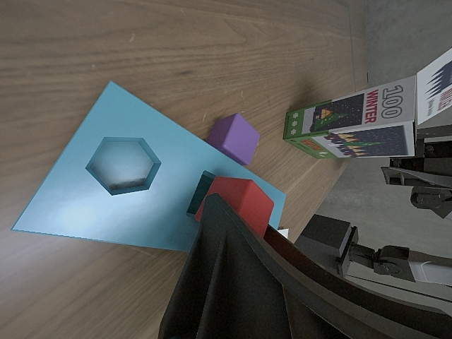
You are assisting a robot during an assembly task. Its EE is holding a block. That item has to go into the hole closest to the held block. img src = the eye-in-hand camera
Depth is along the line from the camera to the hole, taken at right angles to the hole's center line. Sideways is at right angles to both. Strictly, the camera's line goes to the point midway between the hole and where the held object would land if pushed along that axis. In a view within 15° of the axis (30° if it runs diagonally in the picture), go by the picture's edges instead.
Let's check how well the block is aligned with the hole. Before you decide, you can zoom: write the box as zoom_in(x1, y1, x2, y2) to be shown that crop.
zoom_in(160, 130, 280, 250)
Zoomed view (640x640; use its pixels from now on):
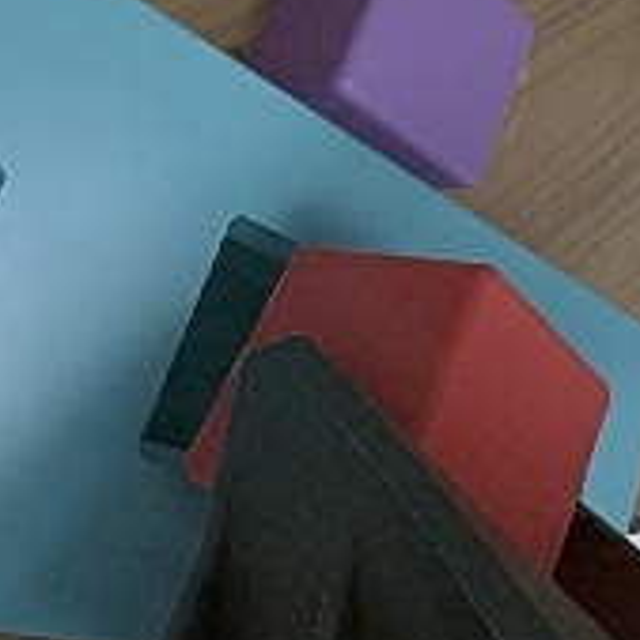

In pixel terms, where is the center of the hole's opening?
[285, 368]

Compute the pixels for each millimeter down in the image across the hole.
5.8

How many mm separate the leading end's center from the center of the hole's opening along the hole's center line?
4.5 mm

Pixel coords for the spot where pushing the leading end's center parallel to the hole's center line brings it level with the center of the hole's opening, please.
[302, 394]

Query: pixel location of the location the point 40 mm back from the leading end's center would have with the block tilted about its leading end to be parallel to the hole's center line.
[489, 462]

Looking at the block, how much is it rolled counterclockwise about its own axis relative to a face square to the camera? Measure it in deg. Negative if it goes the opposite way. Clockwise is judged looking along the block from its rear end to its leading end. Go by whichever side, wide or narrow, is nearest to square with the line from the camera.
-12

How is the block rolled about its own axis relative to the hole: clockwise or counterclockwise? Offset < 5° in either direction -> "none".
clockwise

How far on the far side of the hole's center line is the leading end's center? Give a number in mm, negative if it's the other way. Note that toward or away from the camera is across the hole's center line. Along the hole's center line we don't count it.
5.5

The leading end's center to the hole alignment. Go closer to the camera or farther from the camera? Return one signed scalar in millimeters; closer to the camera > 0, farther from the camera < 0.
5.5

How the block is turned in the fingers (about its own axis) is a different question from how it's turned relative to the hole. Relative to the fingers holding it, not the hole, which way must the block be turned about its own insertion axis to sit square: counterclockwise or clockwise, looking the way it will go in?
Counterclockwise

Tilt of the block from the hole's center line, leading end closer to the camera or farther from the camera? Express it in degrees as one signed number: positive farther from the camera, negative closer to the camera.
-6
